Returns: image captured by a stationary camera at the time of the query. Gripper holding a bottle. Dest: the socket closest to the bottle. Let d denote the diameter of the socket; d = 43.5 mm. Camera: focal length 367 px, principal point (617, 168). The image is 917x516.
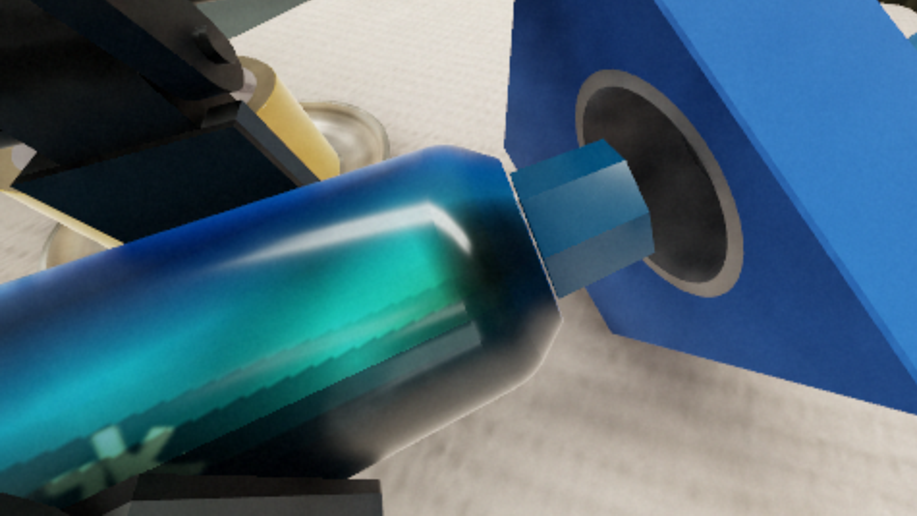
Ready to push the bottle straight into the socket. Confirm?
No. Swing the bottle's rear end 7.5 degrees toward the bottom of the picture and 7.8 degrees toward the viewer, pivoting on its leading end. Shift the bottle 4.7 mm away from the viewer. Then push it straight in.
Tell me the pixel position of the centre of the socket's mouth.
(642, 189)
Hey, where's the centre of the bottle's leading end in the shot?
(623, 198)
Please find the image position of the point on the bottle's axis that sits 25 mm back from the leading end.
(489, 255)
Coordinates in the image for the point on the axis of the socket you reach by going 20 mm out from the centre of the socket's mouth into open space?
(557, 239)
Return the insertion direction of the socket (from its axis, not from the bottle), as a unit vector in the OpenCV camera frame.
[0.79, -0.43, 0.43]
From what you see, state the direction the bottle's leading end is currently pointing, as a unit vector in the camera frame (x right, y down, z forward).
[0.89, -0.35, 0.29]
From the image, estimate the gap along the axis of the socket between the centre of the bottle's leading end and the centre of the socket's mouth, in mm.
6.8
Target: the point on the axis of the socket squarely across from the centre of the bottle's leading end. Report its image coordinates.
(615, 204)
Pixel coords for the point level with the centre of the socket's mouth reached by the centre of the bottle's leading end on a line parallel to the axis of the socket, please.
(650, 182)
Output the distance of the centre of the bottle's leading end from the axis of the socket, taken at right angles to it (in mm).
4.7
